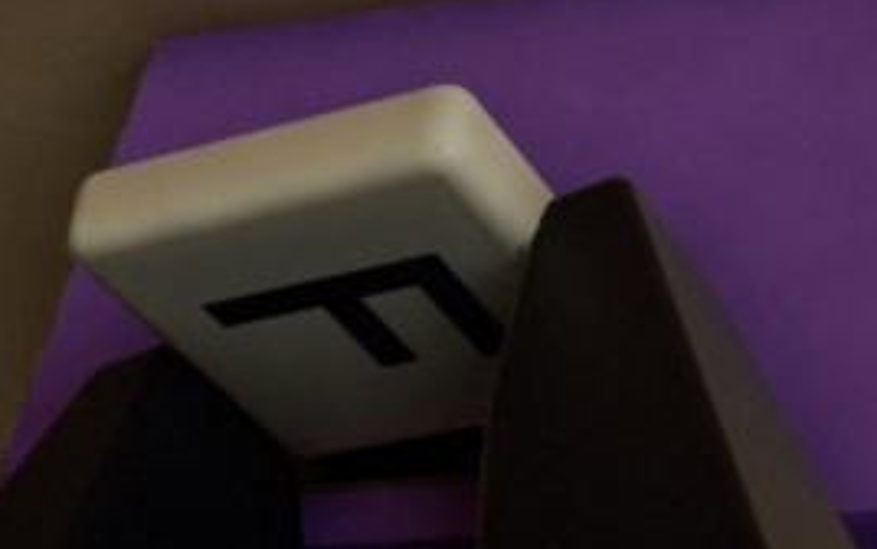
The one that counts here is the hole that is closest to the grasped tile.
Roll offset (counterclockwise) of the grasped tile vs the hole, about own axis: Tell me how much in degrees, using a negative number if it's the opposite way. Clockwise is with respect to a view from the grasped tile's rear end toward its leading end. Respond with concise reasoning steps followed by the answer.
Across its leading end, its midline runs from [297, 430] to [664, 358]
Matched to the hole, that would run from [297, 430] to [664, 358]
So it's rolled about 0°
Answer: 0
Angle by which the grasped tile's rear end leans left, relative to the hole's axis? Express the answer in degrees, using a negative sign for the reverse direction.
+13
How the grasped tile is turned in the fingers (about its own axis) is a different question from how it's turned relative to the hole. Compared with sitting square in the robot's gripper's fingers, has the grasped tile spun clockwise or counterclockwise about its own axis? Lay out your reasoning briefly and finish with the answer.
Across its leading end, its midline runs from [297, 430] to [664, 358]
Square in the fingers, that would run from [294, 456] to [663, 331]
So it's rolled about 9° clockwise
Answer: Clockwise
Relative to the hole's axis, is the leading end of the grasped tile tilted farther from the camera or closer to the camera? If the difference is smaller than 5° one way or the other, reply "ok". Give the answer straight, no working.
ok
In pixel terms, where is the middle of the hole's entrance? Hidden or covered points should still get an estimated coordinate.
[489, 430]
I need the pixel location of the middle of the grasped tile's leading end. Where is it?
[474, 395]
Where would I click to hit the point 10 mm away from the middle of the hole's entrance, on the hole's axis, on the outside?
[420, 283]
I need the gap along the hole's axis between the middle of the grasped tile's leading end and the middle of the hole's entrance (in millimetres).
2.9
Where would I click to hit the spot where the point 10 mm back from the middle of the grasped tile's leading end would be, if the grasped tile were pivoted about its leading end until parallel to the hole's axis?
[403, 243]
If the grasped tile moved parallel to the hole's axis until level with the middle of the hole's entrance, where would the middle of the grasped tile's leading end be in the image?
[493, 436]
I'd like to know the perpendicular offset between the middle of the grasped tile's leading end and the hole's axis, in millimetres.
0.5
